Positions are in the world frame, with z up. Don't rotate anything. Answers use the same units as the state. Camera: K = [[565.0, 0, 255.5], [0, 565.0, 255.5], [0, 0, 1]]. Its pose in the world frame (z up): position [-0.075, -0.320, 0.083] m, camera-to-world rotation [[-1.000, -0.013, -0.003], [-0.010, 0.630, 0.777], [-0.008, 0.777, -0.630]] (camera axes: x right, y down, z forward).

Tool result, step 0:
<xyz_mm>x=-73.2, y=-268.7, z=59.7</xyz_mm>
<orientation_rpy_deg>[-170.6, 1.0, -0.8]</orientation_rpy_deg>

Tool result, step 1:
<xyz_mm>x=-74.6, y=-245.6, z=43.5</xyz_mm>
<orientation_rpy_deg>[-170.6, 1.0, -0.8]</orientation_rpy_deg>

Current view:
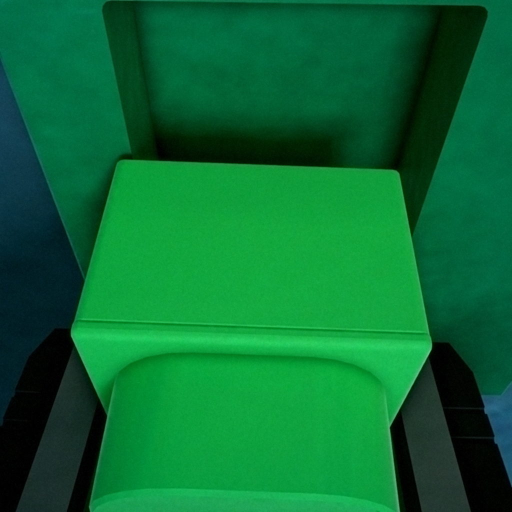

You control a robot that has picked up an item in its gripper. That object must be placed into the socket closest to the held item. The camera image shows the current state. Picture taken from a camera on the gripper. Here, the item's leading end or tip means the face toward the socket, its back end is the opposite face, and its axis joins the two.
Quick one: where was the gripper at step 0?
x=-73.2, y=-268.7, z=59.7
